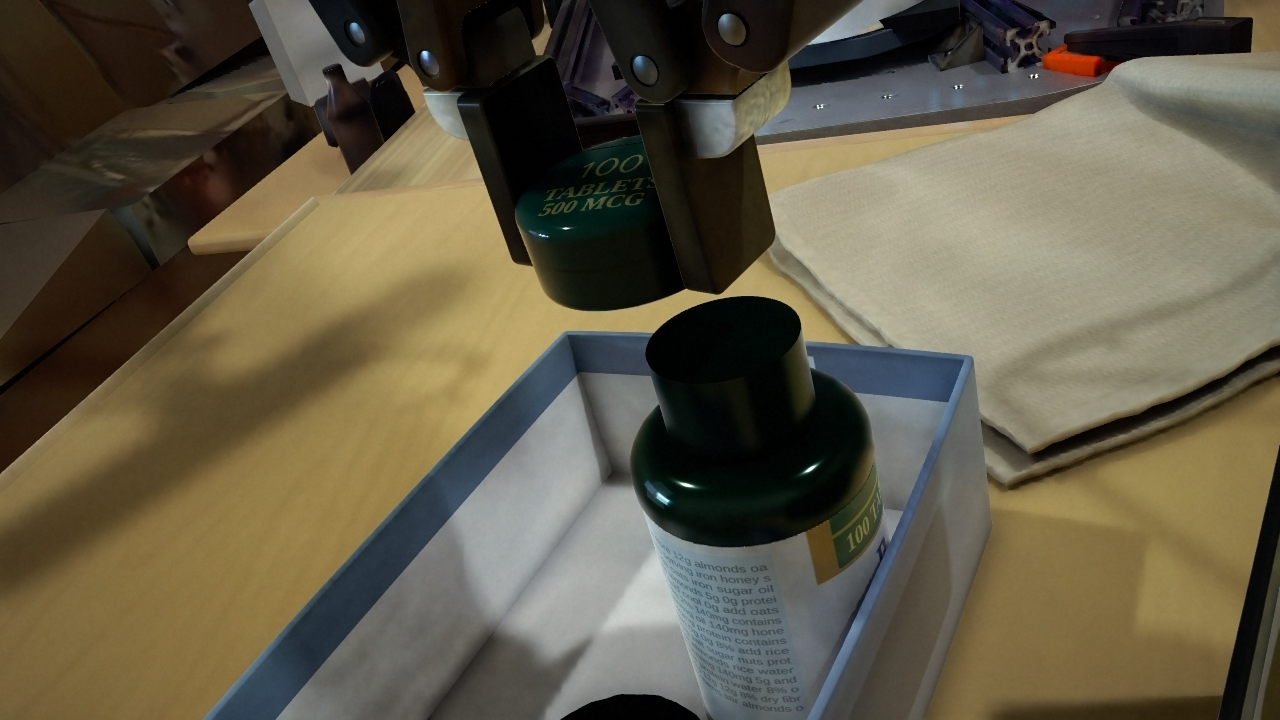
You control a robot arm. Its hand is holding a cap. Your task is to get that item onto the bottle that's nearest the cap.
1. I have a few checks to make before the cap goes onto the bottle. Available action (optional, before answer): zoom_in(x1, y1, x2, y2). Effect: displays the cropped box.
zoom_in(370, 20, 850, 500)
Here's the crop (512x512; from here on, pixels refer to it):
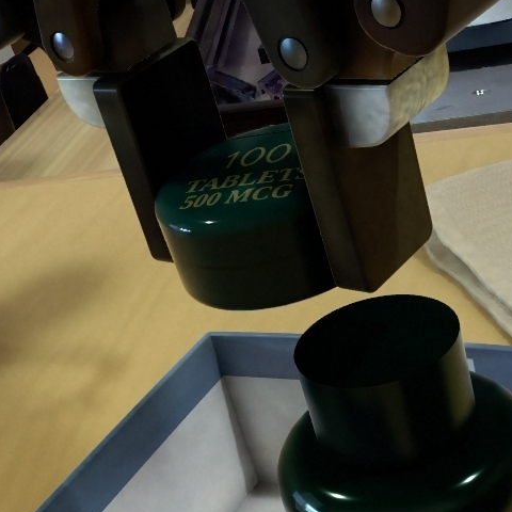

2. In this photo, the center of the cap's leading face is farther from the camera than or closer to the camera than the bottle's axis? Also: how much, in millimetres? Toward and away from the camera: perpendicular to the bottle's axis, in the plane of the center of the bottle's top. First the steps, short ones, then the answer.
Leading end at (285, 253), bottle at (375, 338)
Gap along the axis ≈ 16.4 mm
Pushed straight on, it lands at (306, 328)
Its miss has a component of 27.4 px farther from the camera
Scale that way ≈ 2.69 px/mm
Offset = 27.4 / 2.69 = 10.2 mm
Answer: Farther, 10.2 mm

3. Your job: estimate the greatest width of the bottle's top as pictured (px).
169 px

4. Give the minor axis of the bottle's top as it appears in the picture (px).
87 px

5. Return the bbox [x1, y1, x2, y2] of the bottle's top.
[293, 294, 460, 388]

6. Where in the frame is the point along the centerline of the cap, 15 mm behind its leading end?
(263, 181)

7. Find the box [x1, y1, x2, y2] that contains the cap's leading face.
[183, 200, 391, 313]

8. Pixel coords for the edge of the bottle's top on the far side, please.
(363, 299)

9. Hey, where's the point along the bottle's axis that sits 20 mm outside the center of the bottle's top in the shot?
(352, 243)

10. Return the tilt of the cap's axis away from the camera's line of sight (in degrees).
63 degrees

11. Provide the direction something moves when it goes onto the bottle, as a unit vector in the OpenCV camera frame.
[0.24, 0.82, 0.51]

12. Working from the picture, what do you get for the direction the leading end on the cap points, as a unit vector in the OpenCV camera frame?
[0.27, 0.81, 0.52]

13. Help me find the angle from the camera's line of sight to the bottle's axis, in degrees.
59 degrees
